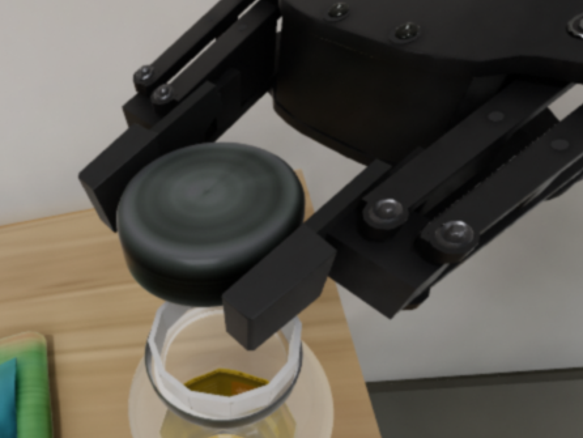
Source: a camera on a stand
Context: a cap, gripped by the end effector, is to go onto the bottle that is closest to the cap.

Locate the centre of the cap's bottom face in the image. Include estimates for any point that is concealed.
(207, 239)
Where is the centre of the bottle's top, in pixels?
(222, 332)
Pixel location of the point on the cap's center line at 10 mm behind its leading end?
(206, 204)
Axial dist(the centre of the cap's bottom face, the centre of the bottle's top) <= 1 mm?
no
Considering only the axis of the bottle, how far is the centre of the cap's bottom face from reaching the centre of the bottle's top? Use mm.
8.7 mm
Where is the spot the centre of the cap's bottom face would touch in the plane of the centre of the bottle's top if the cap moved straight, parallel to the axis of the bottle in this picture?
(209, 264)
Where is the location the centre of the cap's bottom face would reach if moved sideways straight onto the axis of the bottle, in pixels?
(221, 310)
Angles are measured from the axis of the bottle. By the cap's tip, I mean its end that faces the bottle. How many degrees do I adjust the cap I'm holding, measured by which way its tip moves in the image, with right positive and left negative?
2°
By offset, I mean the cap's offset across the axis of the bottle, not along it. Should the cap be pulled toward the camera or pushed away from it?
pulled
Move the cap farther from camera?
No
